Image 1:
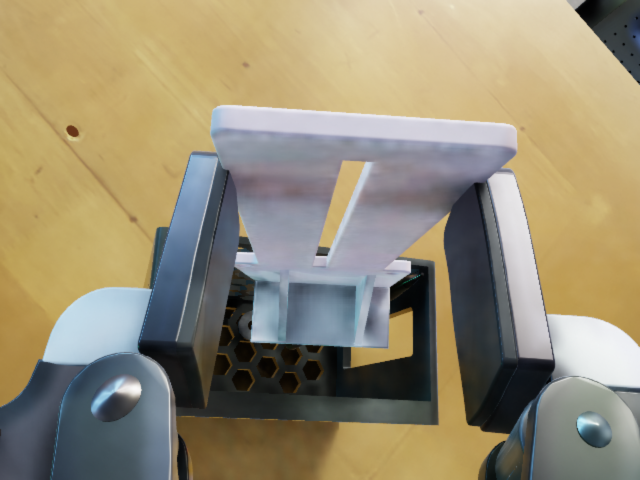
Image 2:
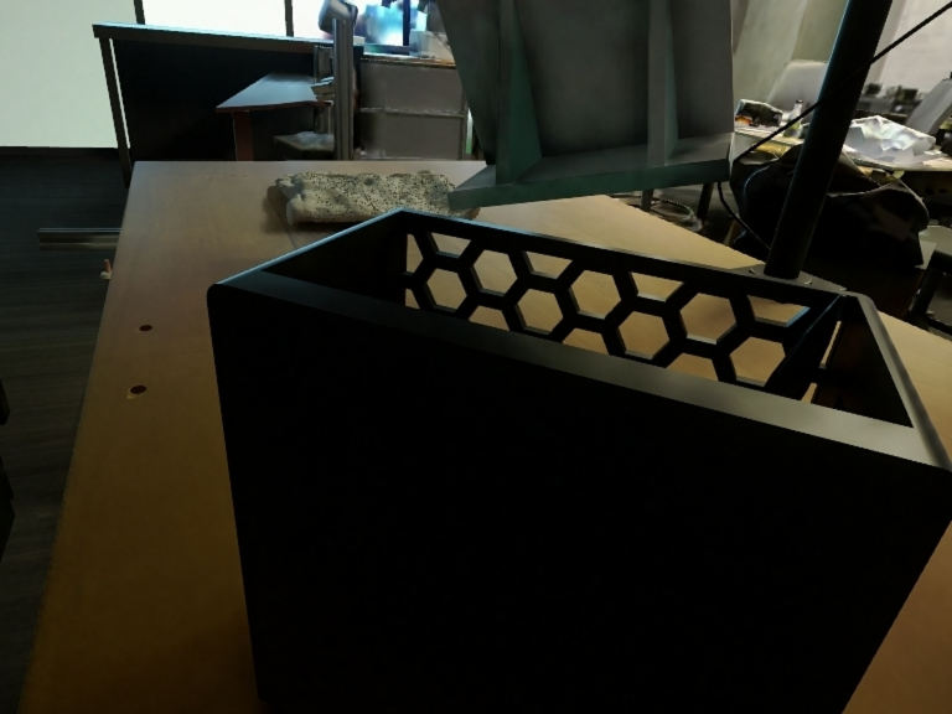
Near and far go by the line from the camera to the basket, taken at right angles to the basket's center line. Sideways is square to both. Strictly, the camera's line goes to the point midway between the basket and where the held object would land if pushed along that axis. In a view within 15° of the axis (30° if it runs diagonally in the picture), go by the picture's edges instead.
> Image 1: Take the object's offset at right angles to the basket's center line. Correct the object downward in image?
Yes
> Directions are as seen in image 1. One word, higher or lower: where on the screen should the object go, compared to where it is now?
lower
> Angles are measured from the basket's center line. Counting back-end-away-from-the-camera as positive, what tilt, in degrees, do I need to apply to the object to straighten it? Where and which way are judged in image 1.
16 degrees
